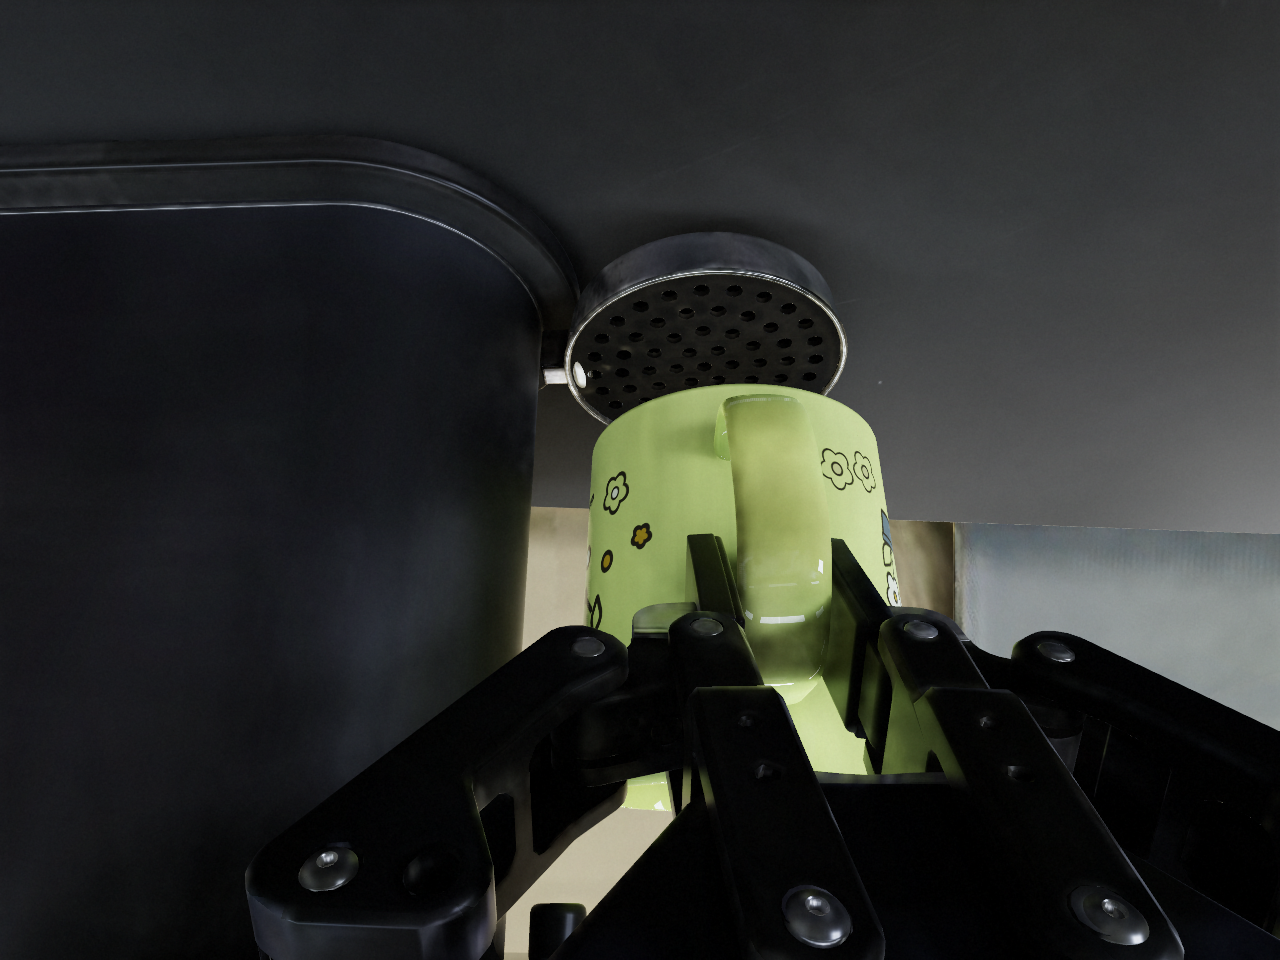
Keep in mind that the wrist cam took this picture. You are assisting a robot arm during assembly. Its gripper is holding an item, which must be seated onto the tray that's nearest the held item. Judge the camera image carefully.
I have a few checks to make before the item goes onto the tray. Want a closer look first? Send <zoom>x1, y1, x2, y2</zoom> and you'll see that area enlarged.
<zoom>400, 100, 1010, 710</zoom>
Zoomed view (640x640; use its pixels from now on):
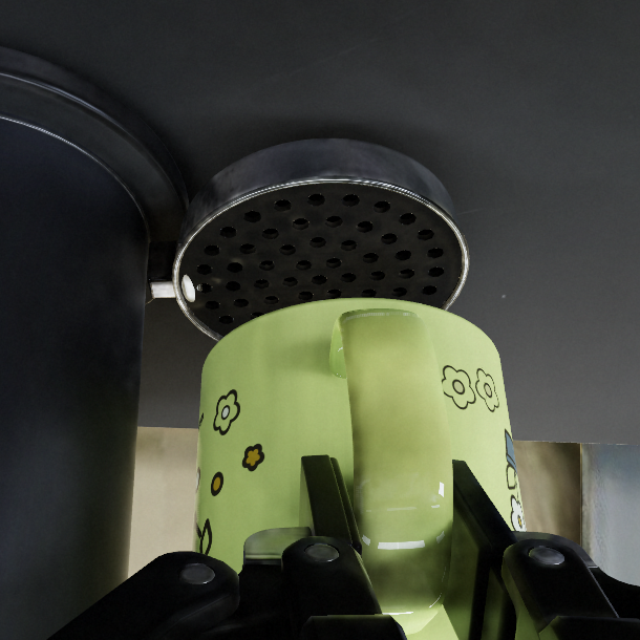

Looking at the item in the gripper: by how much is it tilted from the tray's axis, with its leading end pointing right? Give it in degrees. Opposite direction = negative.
1.5

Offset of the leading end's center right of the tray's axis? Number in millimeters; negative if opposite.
10.5

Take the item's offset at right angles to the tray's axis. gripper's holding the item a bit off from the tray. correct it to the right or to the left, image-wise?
to the left
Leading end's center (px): (348, 375)
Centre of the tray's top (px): (307, 284)
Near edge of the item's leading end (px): (346, 294)
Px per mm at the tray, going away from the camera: 1.9
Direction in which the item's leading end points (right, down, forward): [0.01, -0.90, 0.45]
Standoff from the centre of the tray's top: 33.3 mm
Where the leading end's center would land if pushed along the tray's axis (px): (341, 280)
